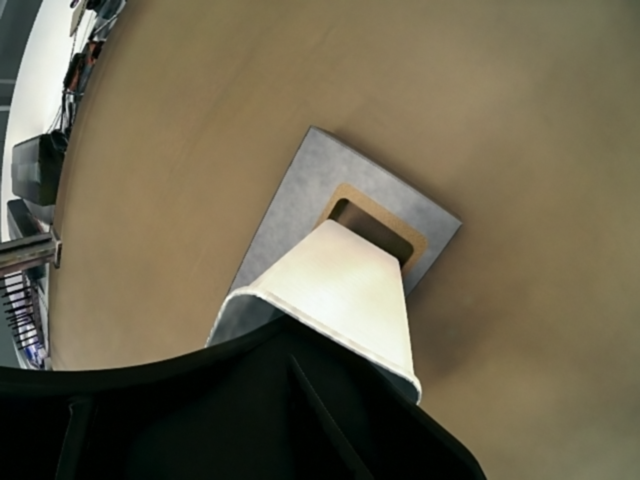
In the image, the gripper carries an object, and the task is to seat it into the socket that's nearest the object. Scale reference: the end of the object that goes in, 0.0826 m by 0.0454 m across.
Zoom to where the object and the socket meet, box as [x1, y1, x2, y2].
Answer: [230, 100, 510, 380]
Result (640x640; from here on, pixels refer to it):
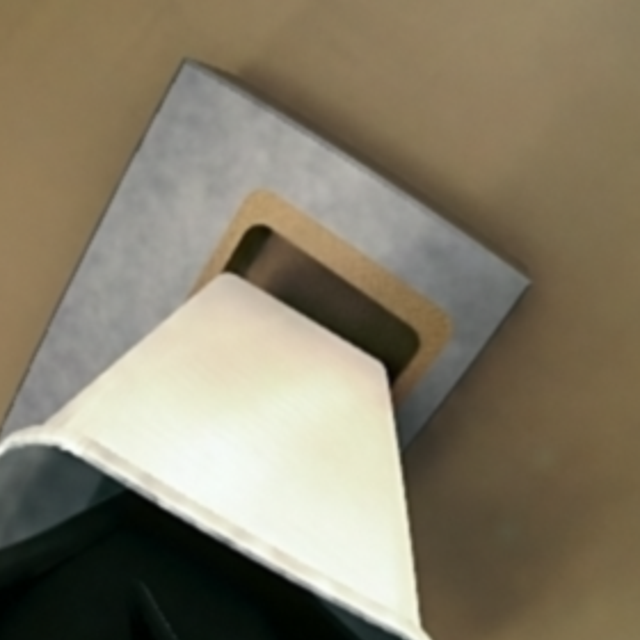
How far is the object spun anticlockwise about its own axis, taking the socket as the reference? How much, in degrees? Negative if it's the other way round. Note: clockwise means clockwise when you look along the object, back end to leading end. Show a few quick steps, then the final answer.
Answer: Across its leading end, its midline runs from (143,406) to (297,497)
Matched to the socket, that would run from (143,404) to (296,498)
So it's rolled about 1° anticlockwise
Final answer: 1
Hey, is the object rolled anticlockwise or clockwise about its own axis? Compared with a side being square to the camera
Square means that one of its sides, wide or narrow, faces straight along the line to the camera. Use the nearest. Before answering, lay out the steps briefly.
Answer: Across its leading end, its midline runs from (143,406) to (297,497)
Square to the camera, that would run from (138,416) to (303,488)
So it's rolled about 8° clockwise
Final answer: Clockwise
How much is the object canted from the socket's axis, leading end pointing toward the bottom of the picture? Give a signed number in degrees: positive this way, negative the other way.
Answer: -5
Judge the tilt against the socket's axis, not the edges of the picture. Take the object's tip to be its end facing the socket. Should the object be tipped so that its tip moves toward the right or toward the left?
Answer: Its tip should move toward the right.
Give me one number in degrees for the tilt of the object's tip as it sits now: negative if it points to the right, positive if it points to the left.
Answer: +11°
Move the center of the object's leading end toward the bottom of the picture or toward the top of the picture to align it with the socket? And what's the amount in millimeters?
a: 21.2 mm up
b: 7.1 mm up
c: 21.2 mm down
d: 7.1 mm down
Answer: b
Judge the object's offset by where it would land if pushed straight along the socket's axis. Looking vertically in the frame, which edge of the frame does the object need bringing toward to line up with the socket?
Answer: The top edge
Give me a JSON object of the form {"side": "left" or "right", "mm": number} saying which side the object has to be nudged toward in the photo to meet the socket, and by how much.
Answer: {"side": "right", "mm": 3.4}
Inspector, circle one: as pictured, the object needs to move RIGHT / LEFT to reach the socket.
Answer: Right
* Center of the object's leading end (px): (220,452)
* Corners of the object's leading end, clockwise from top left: (223,265), (392,367), (218,599), (79,518)
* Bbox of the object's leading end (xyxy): [79, 265, 392, 599]
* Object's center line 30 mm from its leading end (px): (191,518)
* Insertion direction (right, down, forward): [0.40, -0.19, 0.90]
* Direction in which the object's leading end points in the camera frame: [0.22, -0.29, 0.93]
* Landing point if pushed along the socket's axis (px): (232,442)
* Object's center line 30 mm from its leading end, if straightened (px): (165,503)
